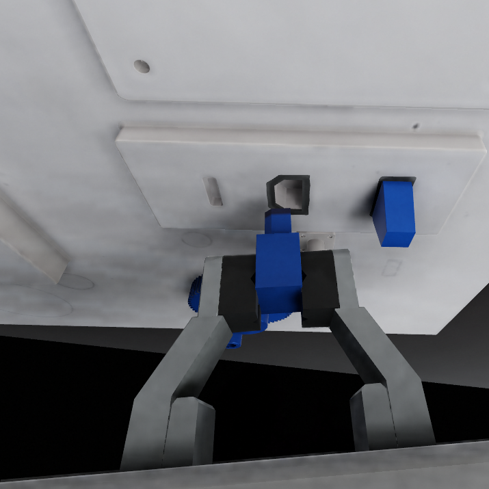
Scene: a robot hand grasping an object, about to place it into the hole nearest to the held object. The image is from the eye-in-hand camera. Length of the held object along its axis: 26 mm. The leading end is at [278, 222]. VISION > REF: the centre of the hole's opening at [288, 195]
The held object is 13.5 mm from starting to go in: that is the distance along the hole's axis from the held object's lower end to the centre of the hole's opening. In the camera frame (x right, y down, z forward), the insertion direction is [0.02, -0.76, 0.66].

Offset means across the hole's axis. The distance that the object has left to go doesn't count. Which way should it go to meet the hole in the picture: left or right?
Right
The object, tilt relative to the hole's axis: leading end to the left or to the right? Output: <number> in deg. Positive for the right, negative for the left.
-5
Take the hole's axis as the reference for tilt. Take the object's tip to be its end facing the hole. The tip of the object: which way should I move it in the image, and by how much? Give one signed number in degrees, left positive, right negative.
-5°
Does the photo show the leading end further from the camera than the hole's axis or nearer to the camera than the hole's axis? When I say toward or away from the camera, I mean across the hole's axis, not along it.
nearer
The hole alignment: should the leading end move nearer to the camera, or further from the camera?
further
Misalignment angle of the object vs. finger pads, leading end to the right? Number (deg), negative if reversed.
0
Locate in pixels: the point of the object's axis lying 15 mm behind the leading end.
[279, 264]
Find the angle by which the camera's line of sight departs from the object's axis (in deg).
58
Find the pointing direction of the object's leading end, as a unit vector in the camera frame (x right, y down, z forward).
[-0.07, -0.77, 0.64]
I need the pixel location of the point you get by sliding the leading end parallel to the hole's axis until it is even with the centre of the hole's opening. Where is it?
[280, 190]
